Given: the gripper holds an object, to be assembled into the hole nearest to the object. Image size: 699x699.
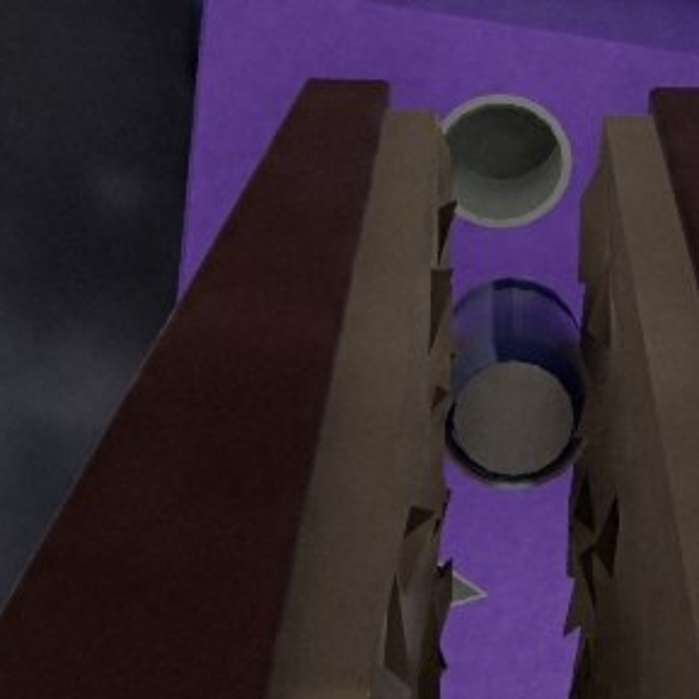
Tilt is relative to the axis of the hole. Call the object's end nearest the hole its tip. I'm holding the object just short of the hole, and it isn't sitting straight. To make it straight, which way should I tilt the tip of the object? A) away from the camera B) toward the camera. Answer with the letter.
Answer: B

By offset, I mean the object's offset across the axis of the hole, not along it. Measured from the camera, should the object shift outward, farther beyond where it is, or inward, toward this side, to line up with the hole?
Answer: Outward

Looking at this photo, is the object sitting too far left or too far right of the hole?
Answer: It's sitting too far right.

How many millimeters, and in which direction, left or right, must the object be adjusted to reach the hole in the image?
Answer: 0.8 mm, left

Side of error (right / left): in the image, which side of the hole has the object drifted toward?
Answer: Right
